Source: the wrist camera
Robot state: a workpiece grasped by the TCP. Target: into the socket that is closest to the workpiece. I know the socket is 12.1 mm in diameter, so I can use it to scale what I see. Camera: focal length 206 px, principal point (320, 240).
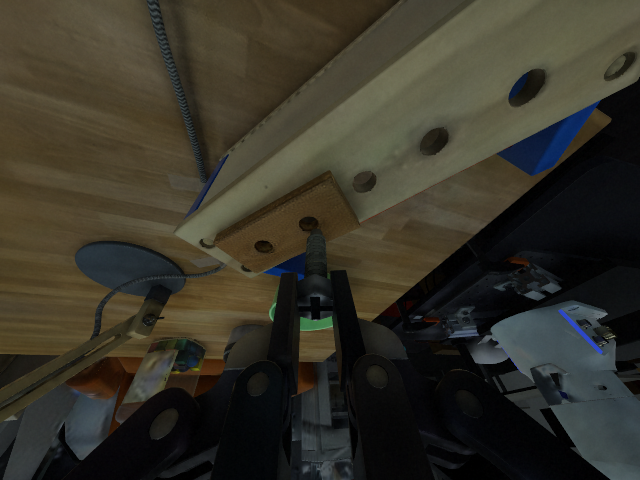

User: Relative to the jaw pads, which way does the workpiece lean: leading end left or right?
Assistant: right

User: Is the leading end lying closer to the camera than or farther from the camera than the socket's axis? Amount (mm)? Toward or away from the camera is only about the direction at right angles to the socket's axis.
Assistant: farther, 0.3 mm

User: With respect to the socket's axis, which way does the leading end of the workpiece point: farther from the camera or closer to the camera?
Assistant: farther

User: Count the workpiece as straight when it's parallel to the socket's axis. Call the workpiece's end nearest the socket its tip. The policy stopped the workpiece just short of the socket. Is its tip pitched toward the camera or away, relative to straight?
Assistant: Its tip is pitched away from the camera.
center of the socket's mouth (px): (308, 224)
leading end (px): (316, 233)
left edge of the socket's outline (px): (299, 225)
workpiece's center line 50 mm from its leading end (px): (315, 306)

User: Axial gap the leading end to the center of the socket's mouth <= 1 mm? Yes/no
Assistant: no
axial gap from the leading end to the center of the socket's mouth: 7.9 mm
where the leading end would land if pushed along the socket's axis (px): (315, 224)
